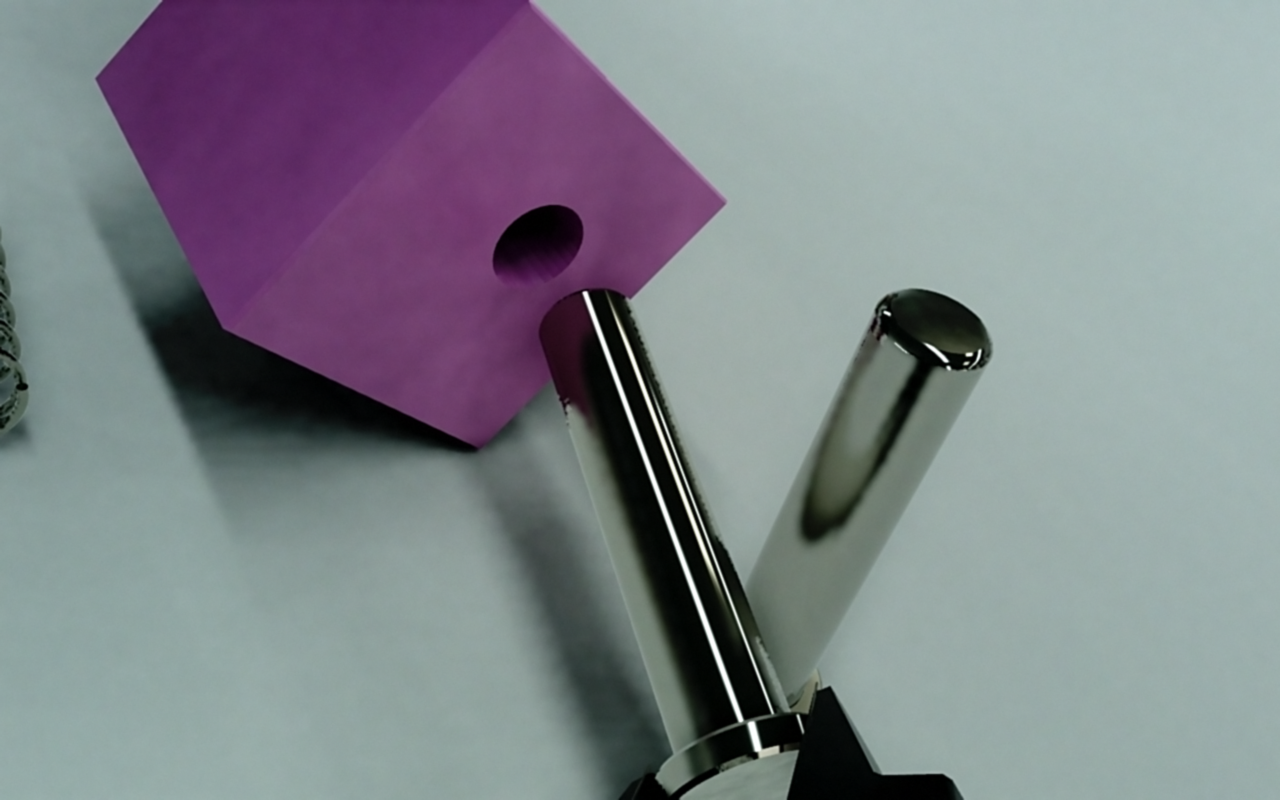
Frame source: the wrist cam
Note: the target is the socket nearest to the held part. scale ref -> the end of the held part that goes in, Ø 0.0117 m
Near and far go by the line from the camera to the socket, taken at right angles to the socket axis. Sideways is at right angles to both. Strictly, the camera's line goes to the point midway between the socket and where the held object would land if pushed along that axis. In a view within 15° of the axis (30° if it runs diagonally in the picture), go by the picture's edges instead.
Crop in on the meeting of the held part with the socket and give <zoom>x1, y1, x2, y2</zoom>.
<zoom>280, 140, 860, 720</zoom>
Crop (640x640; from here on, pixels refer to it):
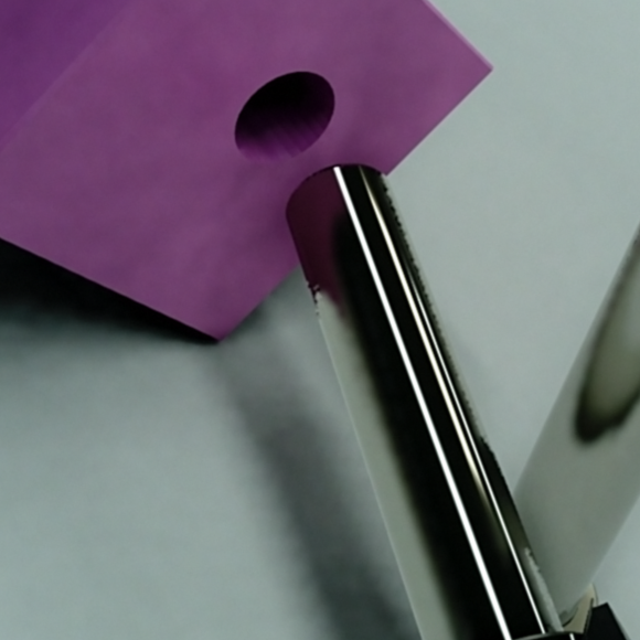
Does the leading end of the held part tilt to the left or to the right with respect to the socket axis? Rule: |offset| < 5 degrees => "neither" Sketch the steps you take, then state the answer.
Leading end at (336, 195)
50 mm back along its center line: (488, 623)
If it were straight, that would be at (615, 551)
The difference has a component of 143.9 px to the left
At about 11.56 px/mm, that's 143.9 / 11.56 = 12.4 mm
Its back end leans asin(12.4 / 50) = 14° that way, so its leading end points to the right
Answer: Right
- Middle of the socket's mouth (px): (285, 118)
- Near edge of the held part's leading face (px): (313, 166)
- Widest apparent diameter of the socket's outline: 112 px
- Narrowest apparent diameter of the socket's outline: 76 px
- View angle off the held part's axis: 51 degrees
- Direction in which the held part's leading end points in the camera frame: [-0.29, -0.78, 0.56]
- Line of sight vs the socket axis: 47 degrees
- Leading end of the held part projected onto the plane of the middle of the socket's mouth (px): (288, 134)
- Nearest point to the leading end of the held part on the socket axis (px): (333, 179)
